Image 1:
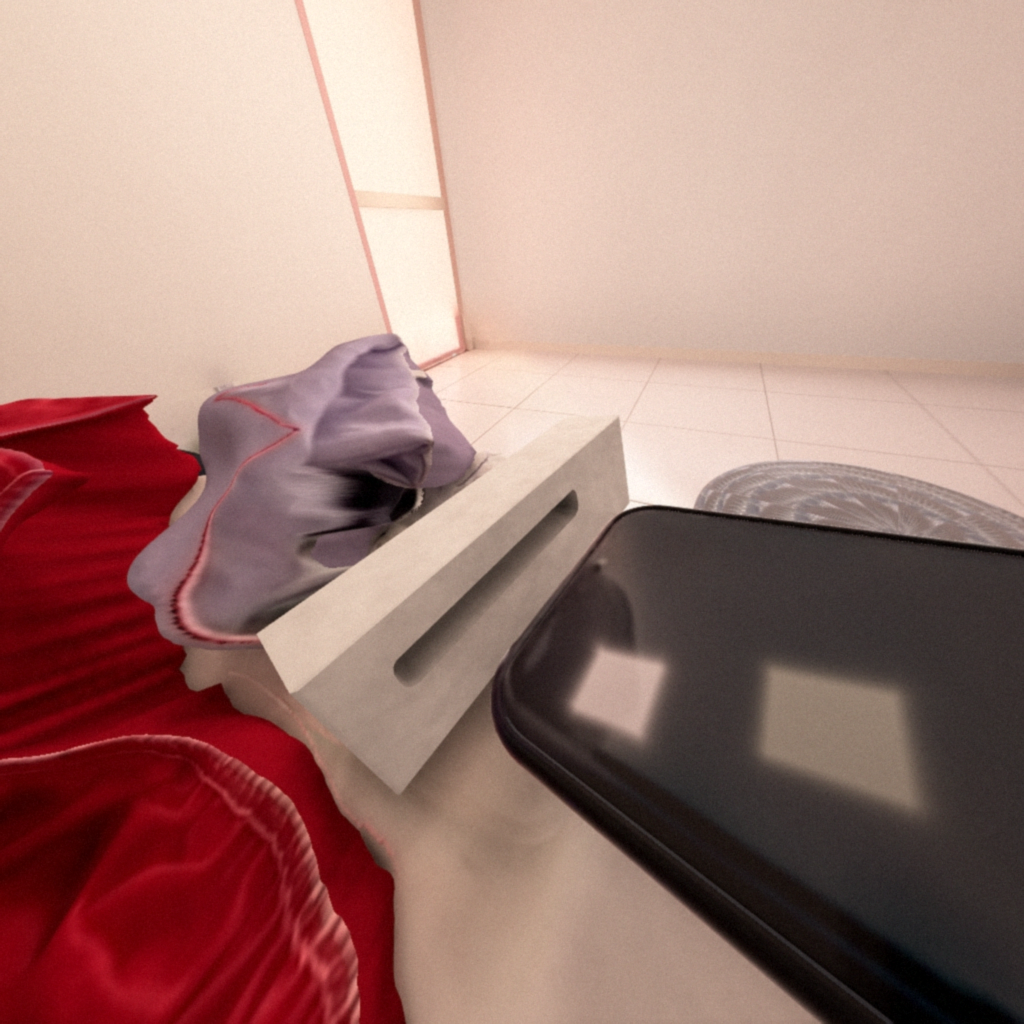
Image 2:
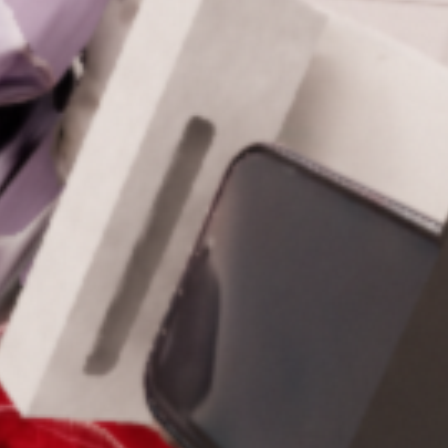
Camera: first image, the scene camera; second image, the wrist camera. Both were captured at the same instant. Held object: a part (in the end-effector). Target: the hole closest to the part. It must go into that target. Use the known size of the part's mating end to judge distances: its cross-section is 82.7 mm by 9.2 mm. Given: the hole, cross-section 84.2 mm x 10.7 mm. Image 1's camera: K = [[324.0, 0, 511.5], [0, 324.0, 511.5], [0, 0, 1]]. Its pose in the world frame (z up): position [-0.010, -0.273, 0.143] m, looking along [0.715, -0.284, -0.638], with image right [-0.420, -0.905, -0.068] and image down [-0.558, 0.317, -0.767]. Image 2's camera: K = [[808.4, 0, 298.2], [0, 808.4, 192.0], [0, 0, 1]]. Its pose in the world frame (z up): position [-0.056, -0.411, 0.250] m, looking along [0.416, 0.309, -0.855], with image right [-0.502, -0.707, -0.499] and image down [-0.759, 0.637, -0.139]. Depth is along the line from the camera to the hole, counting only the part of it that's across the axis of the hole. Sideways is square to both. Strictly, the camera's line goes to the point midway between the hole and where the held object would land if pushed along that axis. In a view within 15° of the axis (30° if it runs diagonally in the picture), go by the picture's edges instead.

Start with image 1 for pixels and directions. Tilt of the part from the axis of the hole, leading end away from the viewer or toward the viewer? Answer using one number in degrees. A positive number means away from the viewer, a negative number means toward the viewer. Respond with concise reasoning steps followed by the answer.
If it were straight, the part would be seen about 60° from end-on
It's seen about 61° from end-on
Its rear end leans 61 - 60 = 1° away from the viewer, so its leading end points toward the viewer
Answer: -1

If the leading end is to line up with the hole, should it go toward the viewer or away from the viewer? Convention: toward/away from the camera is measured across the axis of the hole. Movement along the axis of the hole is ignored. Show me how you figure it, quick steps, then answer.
Image 1: leading end at (564, 585), hole at (509, 568)
Image 2: leading end at (193, 264), hole at (149, 249)
Let g be the gap along the axis, d the offset away from image 1's camera, and s the offset downward in image 1
s ≈ -0.5 mm
In image 1 it looks 16.5 mm out along the axis: 0.77 g + 0.63 d = 16.5
In image 2 it looks -4.5 mm across the axis (down is positive): -0.86 d + 0.51 s = -4.5
Solving: g = 17.4 mm, d = 4.9 mm
Answer: toward
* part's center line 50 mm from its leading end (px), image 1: (793, 663)
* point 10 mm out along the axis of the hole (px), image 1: (535, 576)
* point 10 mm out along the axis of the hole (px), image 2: (166, 263)
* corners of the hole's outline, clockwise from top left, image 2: (191, 113), (219, 124), (110, 377), (79, 374)
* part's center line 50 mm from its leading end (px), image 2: (302, 348)
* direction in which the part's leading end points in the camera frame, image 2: [-0.61, -0.33, 0.71]
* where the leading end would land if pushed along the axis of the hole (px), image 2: (164, 241)
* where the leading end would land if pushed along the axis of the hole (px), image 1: (519, 570)

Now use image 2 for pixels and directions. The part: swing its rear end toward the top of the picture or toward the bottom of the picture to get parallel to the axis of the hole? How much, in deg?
down, 1 deg

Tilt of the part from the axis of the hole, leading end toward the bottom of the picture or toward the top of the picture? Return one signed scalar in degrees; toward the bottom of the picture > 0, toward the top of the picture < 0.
1

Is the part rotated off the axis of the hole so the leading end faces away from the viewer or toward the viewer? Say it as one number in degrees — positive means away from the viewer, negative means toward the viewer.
0

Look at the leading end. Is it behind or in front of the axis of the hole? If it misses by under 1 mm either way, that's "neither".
behind
